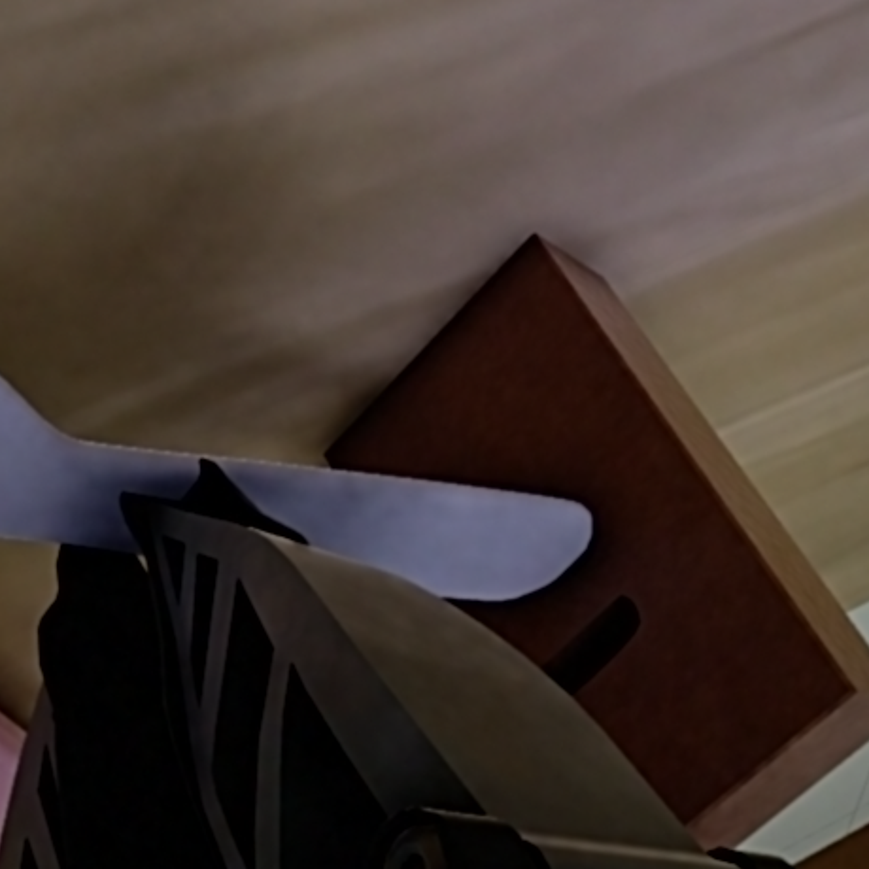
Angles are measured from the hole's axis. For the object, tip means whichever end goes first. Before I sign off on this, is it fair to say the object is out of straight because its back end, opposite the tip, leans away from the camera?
No

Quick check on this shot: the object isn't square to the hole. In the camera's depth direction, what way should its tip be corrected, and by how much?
Toward the camera, 4°

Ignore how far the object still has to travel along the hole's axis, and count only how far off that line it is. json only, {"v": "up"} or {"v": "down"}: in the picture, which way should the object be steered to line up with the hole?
{"v": "down"}

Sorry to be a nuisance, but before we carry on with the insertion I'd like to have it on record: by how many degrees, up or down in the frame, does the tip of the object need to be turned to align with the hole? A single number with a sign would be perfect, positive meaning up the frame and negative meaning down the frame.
-5°

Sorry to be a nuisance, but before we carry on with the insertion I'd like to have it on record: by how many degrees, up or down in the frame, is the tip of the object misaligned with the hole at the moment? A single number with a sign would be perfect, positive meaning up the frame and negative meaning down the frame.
+5°

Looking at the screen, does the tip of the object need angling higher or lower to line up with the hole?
Lower

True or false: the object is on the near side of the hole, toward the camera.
False

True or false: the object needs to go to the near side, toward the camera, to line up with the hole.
True

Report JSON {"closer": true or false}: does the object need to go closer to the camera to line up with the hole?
{"closer": true}
